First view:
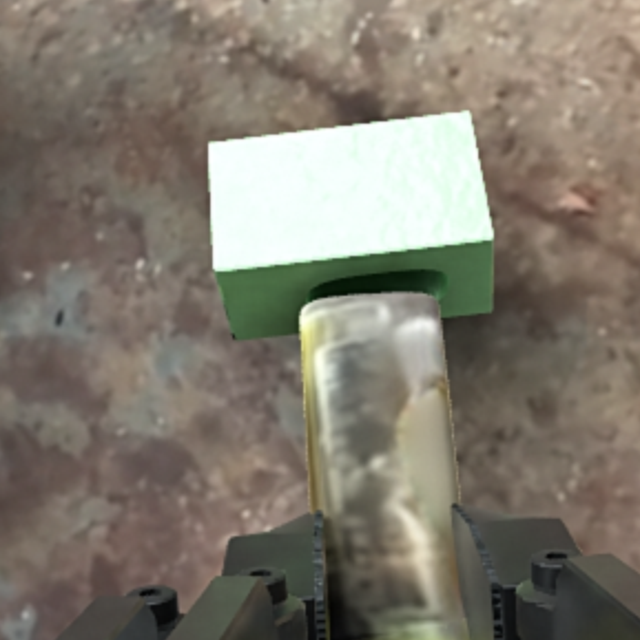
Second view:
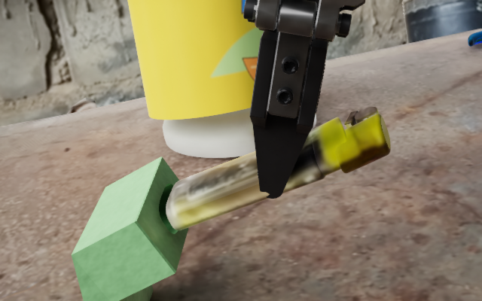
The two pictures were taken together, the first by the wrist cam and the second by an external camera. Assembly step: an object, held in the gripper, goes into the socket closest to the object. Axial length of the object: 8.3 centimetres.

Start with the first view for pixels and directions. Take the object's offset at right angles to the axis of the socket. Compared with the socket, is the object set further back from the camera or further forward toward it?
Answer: Further forward

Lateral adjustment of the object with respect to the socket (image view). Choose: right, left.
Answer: Right

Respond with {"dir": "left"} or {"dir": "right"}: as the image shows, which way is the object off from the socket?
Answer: {"dir": "left"}

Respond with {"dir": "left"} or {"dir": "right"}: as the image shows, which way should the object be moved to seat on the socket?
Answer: {"dir": "right"}

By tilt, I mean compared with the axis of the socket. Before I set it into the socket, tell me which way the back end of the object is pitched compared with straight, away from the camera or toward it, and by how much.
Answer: Away from the camera by 6°

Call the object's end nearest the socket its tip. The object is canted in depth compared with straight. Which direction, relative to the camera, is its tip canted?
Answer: Toward the camera
